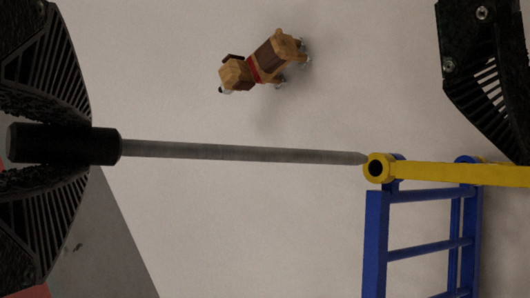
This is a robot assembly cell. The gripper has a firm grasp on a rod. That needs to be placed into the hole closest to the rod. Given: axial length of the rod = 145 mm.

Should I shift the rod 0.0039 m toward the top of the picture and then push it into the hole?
No. That move goes the wrong way. Tilt the rod's back end 16° to the near side, pivoting on its leading end. Shift the rod 0.0039 m toward the bottom of the picture. Then push it straight in.
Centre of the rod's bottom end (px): [365, 159]
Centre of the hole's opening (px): [375, 168]
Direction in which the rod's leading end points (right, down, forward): [0.86, 0.05, 0.52]
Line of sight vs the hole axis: 33°
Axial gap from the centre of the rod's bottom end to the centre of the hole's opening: 0.0076 m
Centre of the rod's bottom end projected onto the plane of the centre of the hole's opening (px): [375, 159]
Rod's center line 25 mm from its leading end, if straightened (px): [331, 158]
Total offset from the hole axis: 0.0039 m
